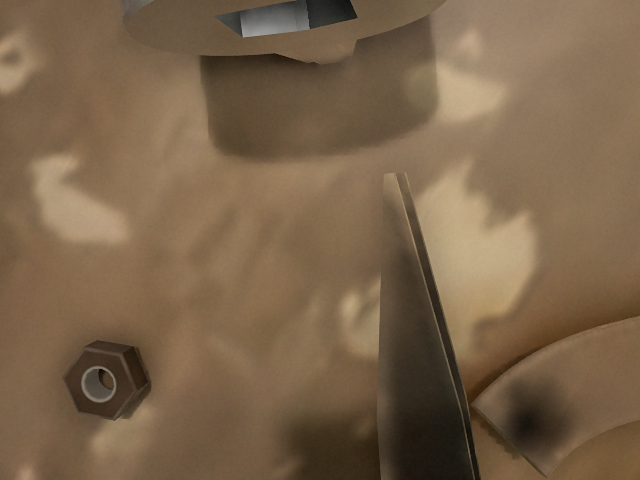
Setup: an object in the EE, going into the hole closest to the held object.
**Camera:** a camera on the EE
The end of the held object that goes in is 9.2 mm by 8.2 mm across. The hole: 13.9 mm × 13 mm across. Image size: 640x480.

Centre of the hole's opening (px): [290, 18]
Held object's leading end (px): [395, 172]
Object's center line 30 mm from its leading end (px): [426, 431]
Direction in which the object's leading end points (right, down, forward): [-0.13, -0.99, -0.09]
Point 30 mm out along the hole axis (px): [325, 286]
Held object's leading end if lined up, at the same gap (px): [311, 182]
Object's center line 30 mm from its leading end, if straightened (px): [426, 434]
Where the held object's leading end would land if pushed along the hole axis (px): [375, 5]
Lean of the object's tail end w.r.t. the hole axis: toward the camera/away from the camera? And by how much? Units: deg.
Away, 1°
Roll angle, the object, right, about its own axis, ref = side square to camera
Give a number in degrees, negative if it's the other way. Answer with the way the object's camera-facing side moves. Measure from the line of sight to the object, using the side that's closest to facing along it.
-10
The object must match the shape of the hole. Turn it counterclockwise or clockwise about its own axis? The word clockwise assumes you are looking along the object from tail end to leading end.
Clockwise
